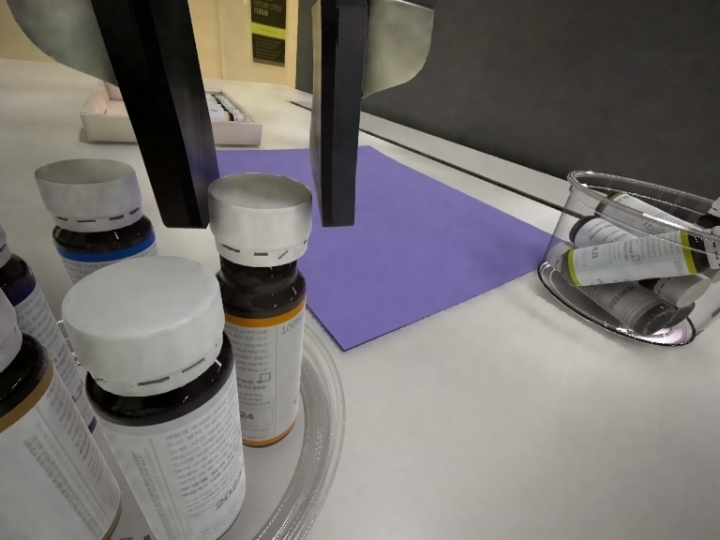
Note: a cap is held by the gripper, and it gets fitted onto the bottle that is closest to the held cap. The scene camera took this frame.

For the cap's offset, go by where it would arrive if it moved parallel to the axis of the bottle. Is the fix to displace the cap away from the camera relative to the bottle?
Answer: Yes
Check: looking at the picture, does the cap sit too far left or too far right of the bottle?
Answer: Too far right
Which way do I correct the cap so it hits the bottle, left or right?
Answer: left
